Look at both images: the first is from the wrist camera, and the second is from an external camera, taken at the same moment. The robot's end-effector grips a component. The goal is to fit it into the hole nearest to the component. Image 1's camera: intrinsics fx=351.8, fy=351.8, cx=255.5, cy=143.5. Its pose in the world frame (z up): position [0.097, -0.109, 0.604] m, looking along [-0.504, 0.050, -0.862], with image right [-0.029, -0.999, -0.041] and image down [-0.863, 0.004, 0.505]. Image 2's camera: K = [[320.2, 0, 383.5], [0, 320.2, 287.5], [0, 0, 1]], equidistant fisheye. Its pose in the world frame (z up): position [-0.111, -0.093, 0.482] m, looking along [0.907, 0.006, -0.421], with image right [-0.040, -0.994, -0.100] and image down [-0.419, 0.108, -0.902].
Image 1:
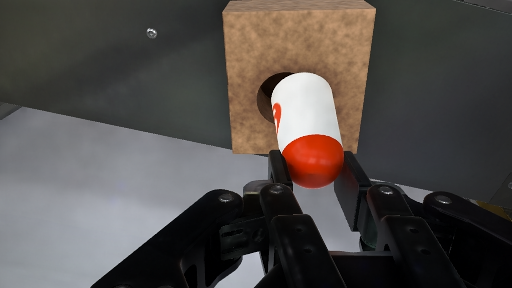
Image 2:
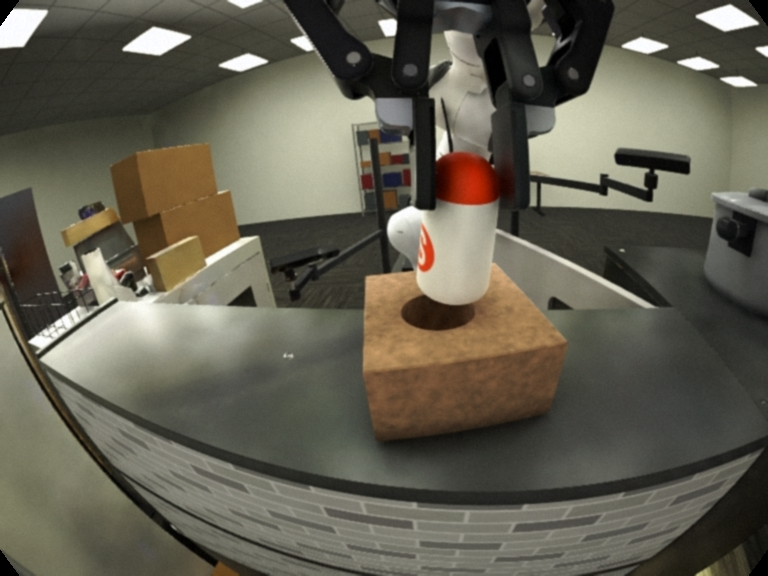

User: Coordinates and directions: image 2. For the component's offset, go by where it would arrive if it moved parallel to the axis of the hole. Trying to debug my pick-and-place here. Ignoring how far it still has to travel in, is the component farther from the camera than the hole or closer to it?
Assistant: Farther
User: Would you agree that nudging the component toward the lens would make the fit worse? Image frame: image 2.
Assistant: No
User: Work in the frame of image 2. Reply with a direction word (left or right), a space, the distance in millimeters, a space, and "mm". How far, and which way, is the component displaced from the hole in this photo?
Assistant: right 6.7 mm
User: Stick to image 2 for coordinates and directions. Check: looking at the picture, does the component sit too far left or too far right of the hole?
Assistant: Too far right
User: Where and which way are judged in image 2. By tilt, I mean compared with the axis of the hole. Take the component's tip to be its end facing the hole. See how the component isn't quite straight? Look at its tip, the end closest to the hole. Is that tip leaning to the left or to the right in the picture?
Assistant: Left
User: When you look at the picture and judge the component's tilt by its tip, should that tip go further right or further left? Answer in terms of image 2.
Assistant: The tip should go further right.
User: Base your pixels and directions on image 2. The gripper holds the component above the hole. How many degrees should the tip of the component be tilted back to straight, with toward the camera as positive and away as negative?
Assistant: +14°
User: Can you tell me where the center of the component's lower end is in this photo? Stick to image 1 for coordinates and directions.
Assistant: [300, 95]
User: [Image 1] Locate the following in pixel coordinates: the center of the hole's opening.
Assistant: [285, 100]
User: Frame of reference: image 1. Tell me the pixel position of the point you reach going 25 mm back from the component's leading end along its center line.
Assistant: [306, 125]
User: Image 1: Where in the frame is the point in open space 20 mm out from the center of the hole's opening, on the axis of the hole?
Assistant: [286, 114]
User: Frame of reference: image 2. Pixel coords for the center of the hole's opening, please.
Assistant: [438, 309]
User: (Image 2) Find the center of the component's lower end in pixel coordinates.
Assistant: [452, 283]
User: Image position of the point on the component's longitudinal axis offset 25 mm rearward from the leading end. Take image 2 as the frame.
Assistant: [457, 236]
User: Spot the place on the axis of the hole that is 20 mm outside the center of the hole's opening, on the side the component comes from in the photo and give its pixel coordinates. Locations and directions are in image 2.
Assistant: [437, 269]
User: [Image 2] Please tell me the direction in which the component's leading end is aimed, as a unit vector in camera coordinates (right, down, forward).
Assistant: [0.03, 0.77, 0.64]
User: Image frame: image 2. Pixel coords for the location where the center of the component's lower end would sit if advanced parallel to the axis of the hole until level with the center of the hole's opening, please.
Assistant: [452, 301]
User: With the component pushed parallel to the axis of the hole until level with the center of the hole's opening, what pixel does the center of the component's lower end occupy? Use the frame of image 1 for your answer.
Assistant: [299, 89]
